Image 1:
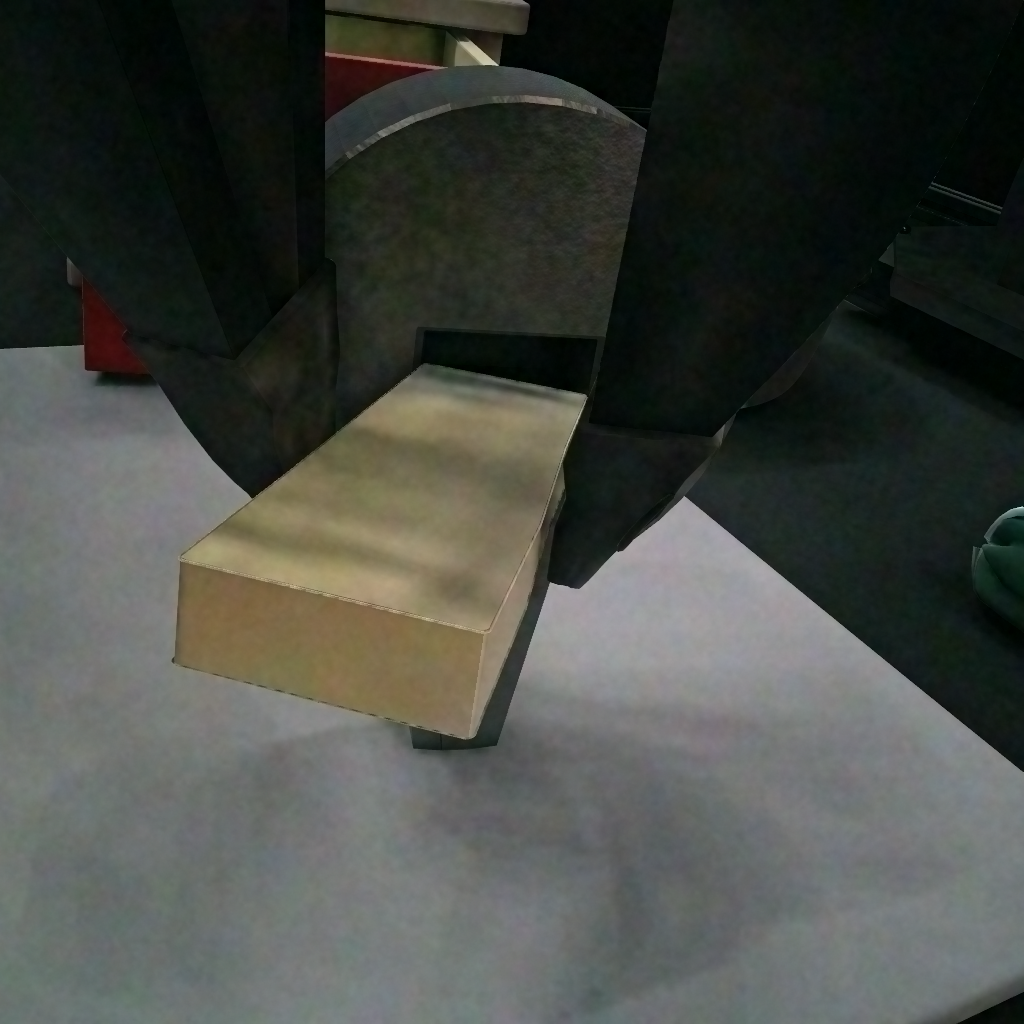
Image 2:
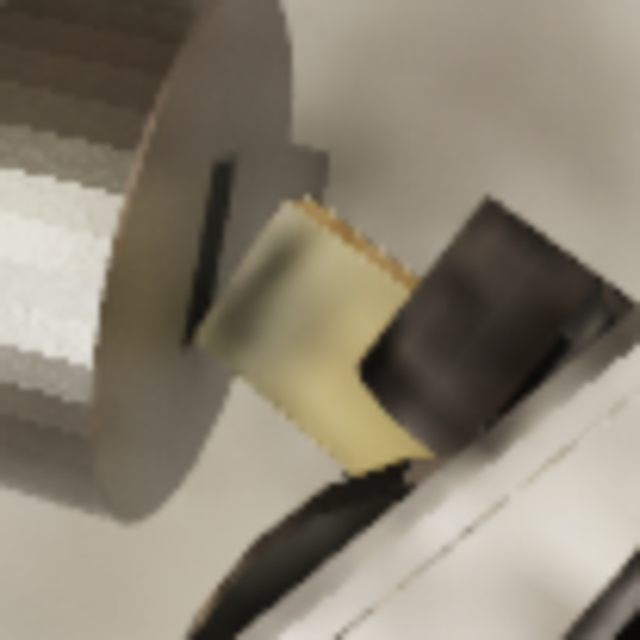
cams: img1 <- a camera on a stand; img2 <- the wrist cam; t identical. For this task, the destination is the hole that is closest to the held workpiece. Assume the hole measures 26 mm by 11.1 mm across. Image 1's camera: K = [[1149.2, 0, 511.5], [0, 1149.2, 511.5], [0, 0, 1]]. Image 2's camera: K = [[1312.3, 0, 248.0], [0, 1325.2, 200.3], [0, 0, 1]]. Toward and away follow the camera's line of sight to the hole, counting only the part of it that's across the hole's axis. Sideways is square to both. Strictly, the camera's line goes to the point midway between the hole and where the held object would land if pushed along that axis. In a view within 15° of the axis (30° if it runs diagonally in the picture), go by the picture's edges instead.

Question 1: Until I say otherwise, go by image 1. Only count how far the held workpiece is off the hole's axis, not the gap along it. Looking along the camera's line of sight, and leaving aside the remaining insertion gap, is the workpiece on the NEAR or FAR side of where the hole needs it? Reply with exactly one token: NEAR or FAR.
FAR
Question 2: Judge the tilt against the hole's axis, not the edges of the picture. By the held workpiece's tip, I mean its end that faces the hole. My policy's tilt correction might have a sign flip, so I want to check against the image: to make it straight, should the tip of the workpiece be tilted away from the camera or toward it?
The tip should be tilted toward the camera.
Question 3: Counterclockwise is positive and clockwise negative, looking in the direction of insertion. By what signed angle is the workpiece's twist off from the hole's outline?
-2°
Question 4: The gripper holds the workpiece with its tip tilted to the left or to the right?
The tip is tilted to the right.
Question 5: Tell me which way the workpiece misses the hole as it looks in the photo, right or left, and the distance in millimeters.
Left, 4 millimeters
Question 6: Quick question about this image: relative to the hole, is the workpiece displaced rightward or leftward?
It's displaced leftward.
